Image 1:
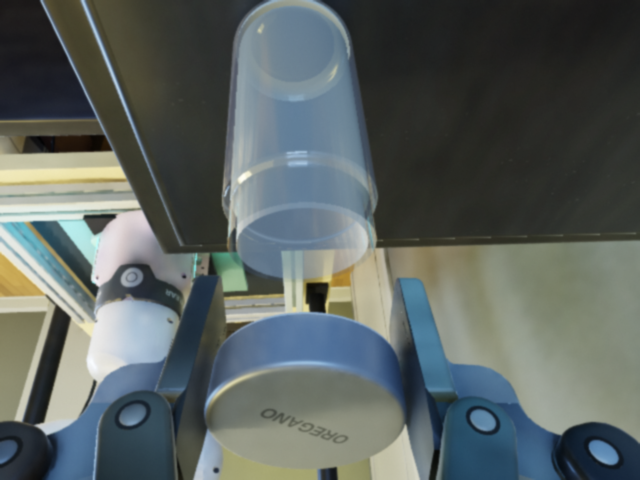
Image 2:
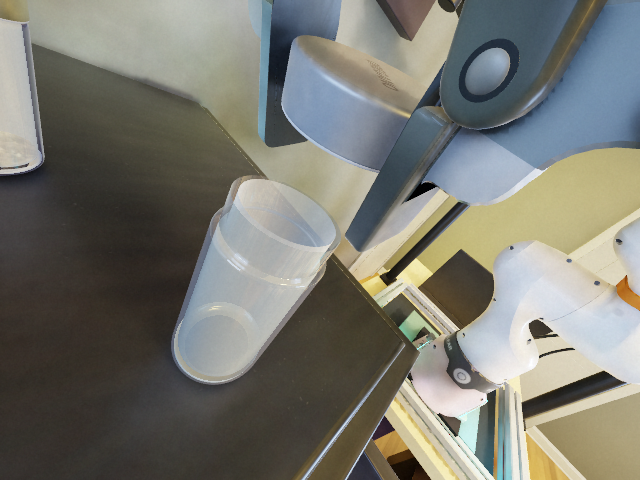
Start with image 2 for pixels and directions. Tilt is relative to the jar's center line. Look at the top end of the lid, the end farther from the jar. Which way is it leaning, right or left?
Left
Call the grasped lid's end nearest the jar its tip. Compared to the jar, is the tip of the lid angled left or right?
Right.
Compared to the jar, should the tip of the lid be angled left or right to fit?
Left.
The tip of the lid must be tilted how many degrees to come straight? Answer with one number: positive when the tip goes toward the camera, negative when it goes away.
+16°
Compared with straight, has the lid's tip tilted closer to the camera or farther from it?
Farther from the camera.
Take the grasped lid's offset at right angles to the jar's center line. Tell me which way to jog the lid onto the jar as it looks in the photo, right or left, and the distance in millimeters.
Left, 4.7 millimeters
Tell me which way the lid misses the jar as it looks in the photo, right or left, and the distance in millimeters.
Right, 4.7 millimeters
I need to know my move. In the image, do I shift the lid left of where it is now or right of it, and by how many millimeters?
Left of it, 4.7 mm
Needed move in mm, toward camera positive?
6.3 mm
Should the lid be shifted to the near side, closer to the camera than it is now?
Yes
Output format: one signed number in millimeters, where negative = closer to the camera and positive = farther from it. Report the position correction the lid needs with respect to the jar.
-6.3
